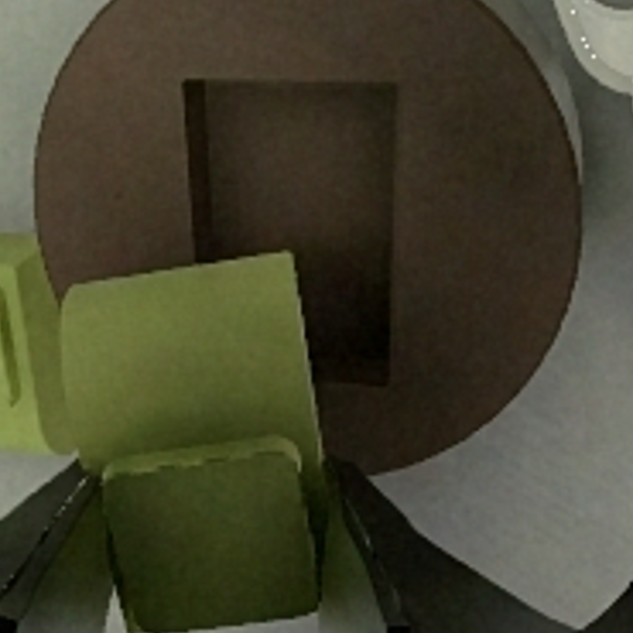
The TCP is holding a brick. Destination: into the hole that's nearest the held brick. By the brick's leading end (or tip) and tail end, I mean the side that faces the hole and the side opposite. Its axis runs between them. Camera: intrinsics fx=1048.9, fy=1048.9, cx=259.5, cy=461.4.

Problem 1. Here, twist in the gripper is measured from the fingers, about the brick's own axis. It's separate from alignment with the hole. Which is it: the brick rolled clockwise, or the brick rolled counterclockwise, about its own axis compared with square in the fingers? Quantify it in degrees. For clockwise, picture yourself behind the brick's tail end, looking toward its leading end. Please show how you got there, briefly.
Across its leading end, its midline runs from [107, 435] to [315, 405]
Square in the fingers, that would run from [104, 416] to [316, 424]
So it's rolled about 12° counterclockwise
So: counterclockwise, 12°

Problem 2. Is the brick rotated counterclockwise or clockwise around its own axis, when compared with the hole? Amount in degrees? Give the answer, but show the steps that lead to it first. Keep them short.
Across its leading end, its midline runs from [107, 435] to [315, 405]
Matched to the hole, that would run from [105, 422] to [316, 418]
So it's rolled about 8° counterclockwise
So: counterclockwise, 8°

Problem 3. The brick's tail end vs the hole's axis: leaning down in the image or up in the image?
up

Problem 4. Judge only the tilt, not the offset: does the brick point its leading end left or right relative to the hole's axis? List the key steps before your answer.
Leading end at [210, 420]
20 mm back along its center line: [203, 483]
If it were straight, that would be at [167, 488]
The difference has a component of 35.2 px right
At about 7.14 px/mm, that's 35.2 / 7.14 = 4.9 mm
Its tail end leans asin(4.9 / 20) = 14° that way, so its leading end points left
So: left

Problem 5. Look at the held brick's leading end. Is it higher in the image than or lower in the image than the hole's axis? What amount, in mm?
lower, 20.4 mm

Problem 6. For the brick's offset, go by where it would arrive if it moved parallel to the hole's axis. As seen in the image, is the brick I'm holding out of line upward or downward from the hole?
downward
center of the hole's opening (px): [290, 240]
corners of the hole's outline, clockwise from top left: [181, 79], [397, 82], [388, 387], [202, 371]
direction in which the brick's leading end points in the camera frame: [0.01, -0.46, 0.89]
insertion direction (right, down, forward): [0.25, -0.49, 0.83]
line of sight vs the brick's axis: 25°
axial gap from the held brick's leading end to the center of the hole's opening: 24.8 mm
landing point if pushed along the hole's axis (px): [253, 353]
